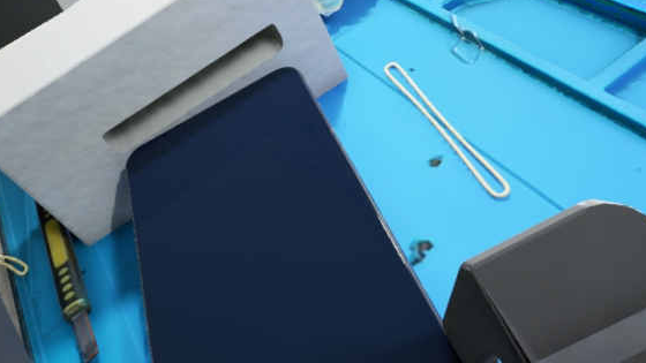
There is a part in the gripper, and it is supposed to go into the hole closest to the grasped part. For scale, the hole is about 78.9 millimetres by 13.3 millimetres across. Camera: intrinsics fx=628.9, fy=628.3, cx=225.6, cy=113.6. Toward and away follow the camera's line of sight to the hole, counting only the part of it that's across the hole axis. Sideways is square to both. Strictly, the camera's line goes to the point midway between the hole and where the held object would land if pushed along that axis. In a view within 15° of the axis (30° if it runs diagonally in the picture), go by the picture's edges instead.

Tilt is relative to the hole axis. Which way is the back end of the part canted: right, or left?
It's canted left.
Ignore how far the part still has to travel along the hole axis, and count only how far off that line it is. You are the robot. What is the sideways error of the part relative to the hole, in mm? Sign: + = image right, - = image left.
+0.9 mm
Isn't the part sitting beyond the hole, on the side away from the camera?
Yes
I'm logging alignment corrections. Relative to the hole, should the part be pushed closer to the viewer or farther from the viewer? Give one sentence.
It should be pushed closer to the viewer.
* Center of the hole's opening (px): [194, 90]
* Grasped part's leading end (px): [211, 114]
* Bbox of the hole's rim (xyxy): [102, 28, 283, 150]
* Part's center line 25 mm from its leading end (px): [224, 156]
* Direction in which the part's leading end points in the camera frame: [-0.21, -0.59, 0.78]
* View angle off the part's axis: 38°
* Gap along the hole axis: 10.1 mm
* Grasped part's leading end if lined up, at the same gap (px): [202, 104]
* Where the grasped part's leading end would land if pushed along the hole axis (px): [203, 100]
